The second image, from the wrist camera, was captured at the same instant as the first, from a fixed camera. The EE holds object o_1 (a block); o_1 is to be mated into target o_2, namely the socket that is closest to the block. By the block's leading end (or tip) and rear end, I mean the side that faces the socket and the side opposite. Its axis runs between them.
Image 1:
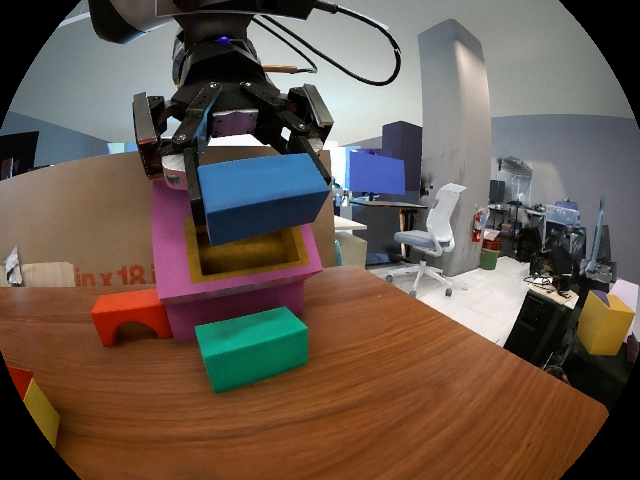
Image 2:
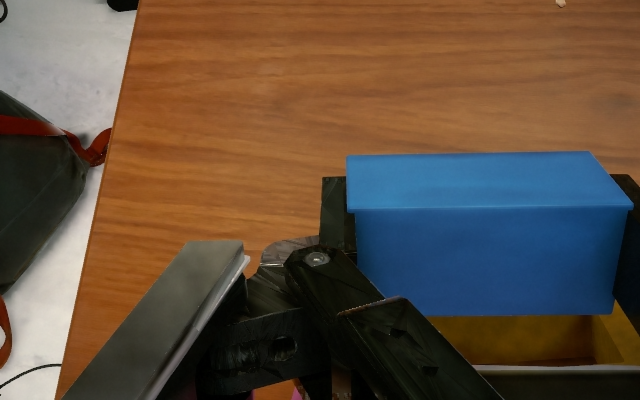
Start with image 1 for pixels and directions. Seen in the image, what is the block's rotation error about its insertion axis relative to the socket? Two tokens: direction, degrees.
anticlockwise 5

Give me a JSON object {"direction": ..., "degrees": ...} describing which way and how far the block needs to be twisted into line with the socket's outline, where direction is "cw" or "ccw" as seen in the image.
{"direction": "cw", "degrees": 5}

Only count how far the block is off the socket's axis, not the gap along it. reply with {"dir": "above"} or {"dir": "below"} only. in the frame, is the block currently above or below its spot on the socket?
{"dir": "above"}

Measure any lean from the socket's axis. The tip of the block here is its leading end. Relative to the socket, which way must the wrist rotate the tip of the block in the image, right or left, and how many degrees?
Left, 11 degrees

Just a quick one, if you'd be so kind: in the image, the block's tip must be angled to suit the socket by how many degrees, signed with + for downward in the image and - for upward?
-7°

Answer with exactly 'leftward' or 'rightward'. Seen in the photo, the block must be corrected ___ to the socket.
rightward
